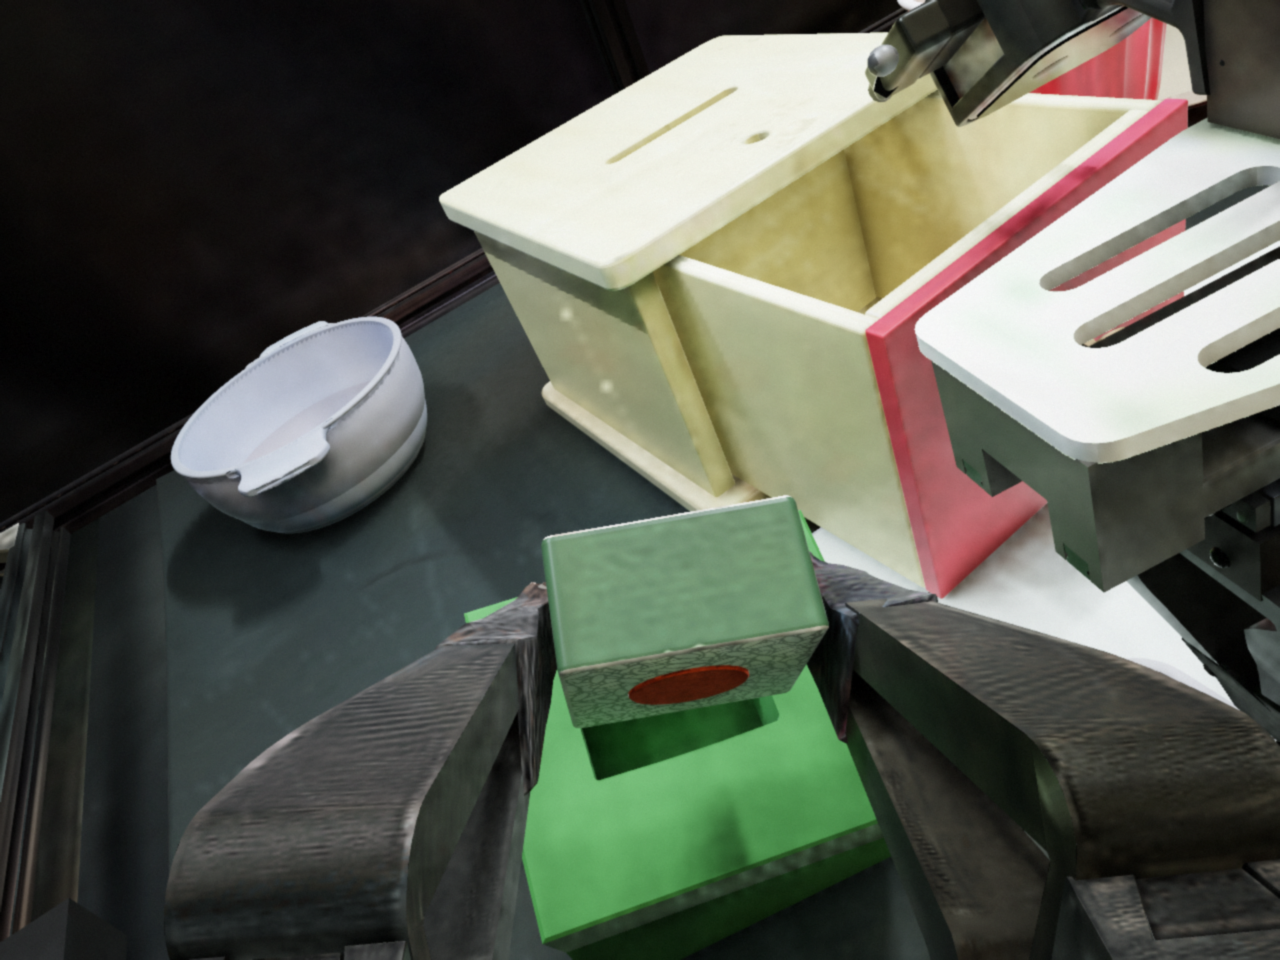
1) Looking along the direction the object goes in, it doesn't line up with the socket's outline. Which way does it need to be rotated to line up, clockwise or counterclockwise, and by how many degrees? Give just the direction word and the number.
counterclockwise 8.3
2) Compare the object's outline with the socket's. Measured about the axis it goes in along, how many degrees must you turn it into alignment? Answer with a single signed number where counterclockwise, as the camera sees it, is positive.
+8.3 degrees
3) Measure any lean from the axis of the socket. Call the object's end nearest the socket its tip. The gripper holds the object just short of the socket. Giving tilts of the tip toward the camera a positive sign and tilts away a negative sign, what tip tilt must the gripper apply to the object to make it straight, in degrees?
+4.1°
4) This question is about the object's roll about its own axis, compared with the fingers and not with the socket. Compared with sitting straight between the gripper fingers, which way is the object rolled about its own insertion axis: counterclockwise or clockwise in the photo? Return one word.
counterclockwise
